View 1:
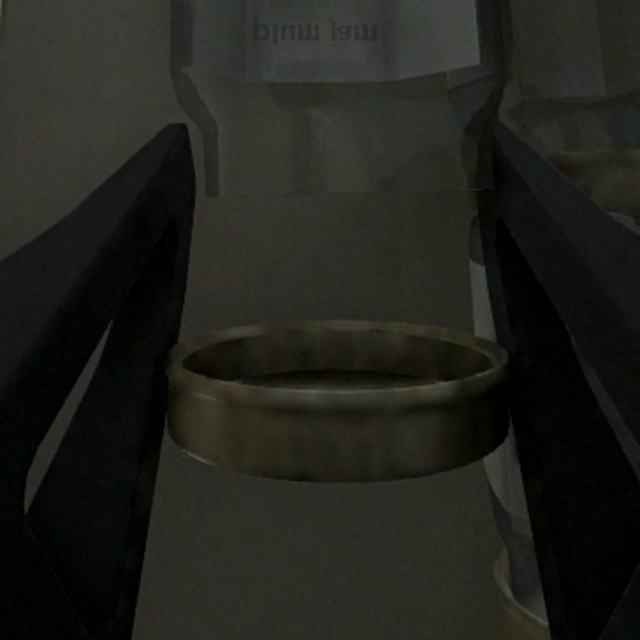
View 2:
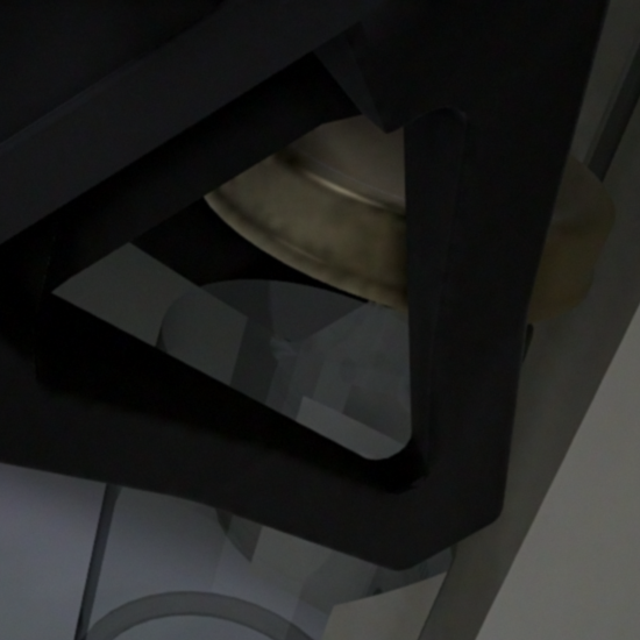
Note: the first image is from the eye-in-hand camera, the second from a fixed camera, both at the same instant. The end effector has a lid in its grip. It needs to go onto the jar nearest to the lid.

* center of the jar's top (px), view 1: (348, 193)
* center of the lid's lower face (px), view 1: (336, 347)
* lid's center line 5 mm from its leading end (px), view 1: (336, 385)
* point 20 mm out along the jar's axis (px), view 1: (353, 341)
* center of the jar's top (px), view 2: (320, 357)
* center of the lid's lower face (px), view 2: (393, 216)
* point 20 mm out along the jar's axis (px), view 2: (366, 214)
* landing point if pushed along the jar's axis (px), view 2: (342, 369)
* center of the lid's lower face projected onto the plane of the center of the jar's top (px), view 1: (331, 194)

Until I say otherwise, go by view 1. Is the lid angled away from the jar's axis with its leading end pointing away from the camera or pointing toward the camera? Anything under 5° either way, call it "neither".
neither

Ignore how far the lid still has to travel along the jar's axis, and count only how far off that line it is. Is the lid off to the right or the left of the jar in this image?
The left

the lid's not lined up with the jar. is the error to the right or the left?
to the left

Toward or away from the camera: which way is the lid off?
Away from the camera

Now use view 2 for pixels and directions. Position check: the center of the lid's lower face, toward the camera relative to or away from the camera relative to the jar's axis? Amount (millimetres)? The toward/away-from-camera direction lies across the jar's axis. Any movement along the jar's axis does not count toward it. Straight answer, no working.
1.3 mm toward

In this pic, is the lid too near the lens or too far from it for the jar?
Too near
